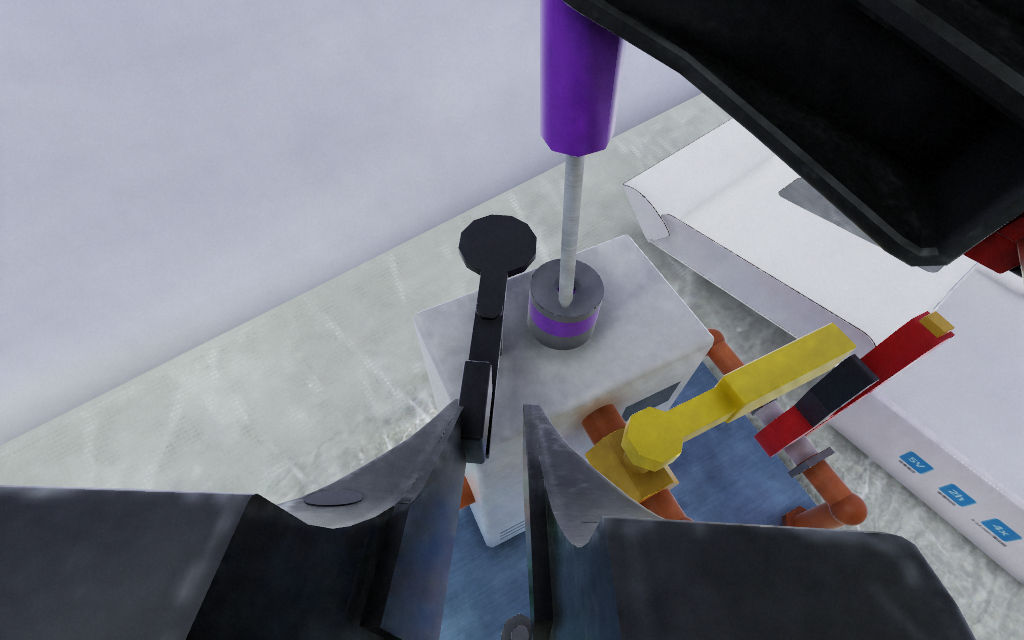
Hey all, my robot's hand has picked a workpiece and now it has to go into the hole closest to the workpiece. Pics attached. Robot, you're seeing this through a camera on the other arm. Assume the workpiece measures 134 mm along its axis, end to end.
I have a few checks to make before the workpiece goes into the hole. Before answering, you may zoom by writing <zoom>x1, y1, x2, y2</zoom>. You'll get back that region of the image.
<zoom>490, 240, 620, 370</zoom>
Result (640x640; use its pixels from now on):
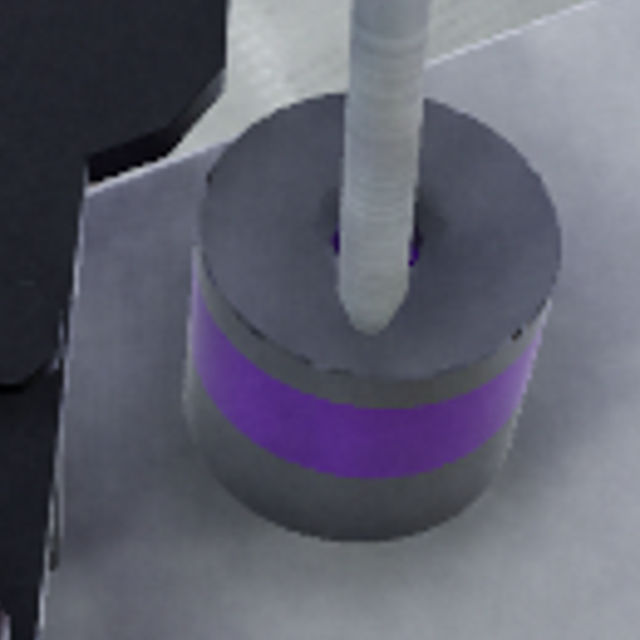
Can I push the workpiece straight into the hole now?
No. Tilt the workpiece's top 4° to the right, pivoting on its bottom. Shift the workpiece 9.5 mm away from the viewer. Then guide it straight in.
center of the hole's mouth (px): (379,227)
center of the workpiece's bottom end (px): (369,320)
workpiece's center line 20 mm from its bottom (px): (382,142)
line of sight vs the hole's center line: 38°
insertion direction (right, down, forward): [-0.02, 0.55, 0.83]
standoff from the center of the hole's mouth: 0.9 mm
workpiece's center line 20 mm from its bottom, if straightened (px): (400,149)
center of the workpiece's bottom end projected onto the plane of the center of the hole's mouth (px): (368,327)
